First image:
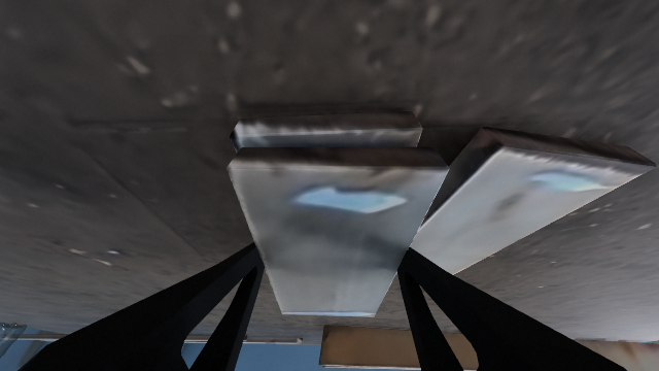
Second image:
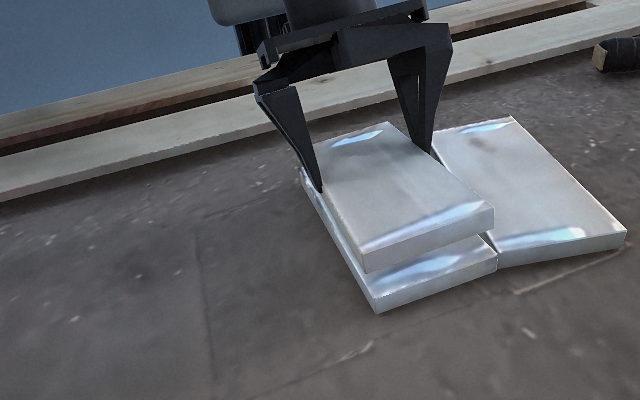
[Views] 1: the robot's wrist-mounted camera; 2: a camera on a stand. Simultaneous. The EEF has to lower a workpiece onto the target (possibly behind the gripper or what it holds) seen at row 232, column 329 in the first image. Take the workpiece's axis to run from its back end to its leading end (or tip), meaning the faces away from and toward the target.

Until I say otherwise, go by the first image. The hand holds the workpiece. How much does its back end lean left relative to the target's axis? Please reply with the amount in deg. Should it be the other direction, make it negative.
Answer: 1
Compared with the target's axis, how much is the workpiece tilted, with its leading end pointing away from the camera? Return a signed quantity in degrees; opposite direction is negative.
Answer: 7
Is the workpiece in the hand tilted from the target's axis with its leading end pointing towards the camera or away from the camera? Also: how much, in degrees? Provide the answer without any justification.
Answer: Away, 7°
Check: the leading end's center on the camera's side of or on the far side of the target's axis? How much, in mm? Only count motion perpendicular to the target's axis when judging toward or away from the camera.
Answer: Far side, 1.5 mm
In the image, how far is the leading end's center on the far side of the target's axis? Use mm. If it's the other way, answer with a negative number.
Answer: 1.5
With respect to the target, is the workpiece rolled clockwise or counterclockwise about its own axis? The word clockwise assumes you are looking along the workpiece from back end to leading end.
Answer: Clockwise
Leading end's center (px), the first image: x=330, y=250
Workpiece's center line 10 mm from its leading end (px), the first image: x=329, y=265
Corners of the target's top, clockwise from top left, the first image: x=221, y=134, x=425, y=128, x=373, y=273, x=292, y=273
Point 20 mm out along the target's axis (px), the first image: x=328, y=262
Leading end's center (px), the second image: x=380, y=190
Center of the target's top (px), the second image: x=379, y=203
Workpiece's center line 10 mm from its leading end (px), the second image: x=378, y=177
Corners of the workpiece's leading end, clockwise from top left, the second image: x=301, y=163, x=389, y=136, x=497, y=230, x=365, y=275
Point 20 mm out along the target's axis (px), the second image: x=377, y=180
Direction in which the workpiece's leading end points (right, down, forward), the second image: [0.20, 0.84, 0.50]
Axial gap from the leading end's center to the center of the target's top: 12.2 mm
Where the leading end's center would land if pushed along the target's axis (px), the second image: x=381, y=204
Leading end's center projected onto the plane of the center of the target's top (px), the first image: x=330, y=233
